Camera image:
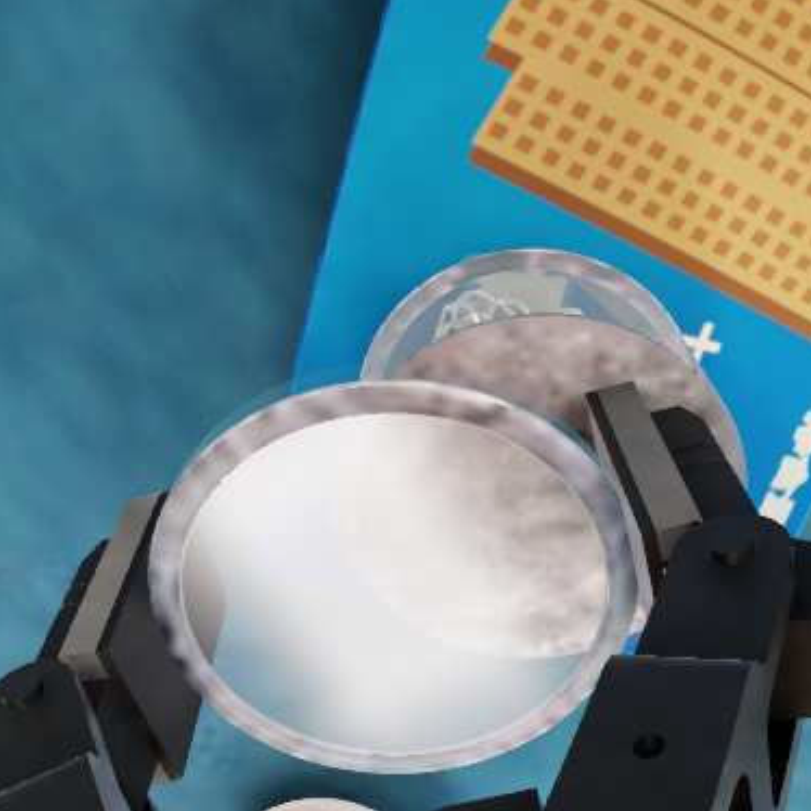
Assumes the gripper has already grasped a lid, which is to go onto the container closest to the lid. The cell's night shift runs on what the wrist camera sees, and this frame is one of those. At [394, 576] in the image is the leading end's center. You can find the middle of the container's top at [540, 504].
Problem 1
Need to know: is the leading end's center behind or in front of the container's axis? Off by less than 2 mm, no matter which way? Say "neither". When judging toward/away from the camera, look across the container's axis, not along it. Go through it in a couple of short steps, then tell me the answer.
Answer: Leading end at [394, 576], container at [540, 504]
Gap along the axis ≈ 15.4 mm
Pushed straight on, it lands at [399, 510]
Its miss has a component of 2.9 px away from the viewer
Scale that way ≈ 6.01 px/mm
Offset = 2.9 / 6.01 = 0.5 mm
=> neither

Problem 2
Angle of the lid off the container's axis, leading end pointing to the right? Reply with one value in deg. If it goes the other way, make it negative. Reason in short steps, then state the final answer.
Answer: Leading end at [394, 576]
10 mm back along its center line: [394, 625]
If it were straight, that would be at [390, 626]
The difference has a component of 4.4 px to the right
At about 8.39 px/mm, that's 4.4 / 8.39 = 0.5 mm
Its back end leans asin(0.5 / 10) = 3° that way, so its leading end points to the left
=> -3

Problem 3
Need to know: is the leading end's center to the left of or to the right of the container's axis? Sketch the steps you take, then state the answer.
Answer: Leading end at [394, 576], container at [540, 504]
Gap along the axis ≈ 15.4 mm
Pushed straight on, it lands at [399, 510]
Its miss has a component of 141.5 px to the left
Scale that way ≈ 7.2 px/mm
Offset = 141.5 / 7.2 = 19.7 mm
=> left
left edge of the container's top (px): [330, 508]
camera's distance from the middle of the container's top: 14.7 cm
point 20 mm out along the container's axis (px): [552, 591]
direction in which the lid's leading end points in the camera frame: [-0.07, -0.38, 0.92]
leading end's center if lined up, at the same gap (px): [549, 570]
